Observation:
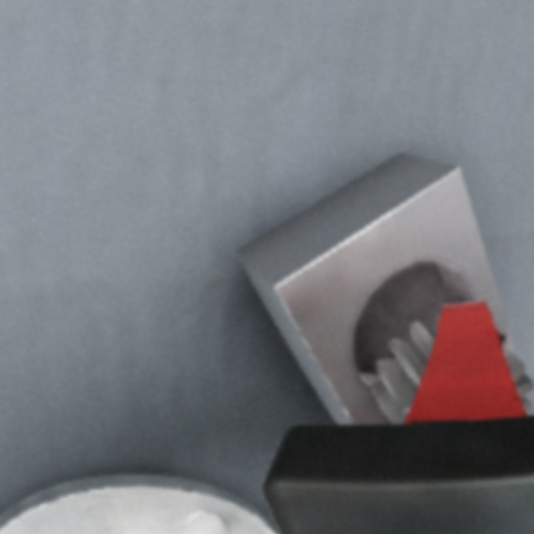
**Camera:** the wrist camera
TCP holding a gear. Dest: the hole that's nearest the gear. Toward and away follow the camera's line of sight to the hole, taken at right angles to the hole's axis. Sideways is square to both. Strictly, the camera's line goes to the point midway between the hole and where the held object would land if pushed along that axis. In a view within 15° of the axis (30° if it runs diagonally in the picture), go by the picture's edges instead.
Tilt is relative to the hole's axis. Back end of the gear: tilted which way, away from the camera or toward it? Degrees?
Toward the camera, 9°

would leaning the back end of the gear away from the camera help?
yes

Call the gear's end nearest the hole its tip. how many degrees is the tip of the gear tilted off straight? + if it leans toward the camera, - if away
-9°

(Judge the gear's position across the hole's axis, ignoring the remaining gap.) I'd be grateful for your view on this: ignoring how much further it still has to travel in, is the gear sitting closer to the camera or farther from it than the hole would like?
farther

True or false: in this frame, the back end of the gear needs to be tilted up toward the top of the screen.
True

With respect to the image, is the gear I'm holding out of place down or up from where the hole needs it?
down

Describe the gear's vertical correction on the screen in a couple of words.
Move it up

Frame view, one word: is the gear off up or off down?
down
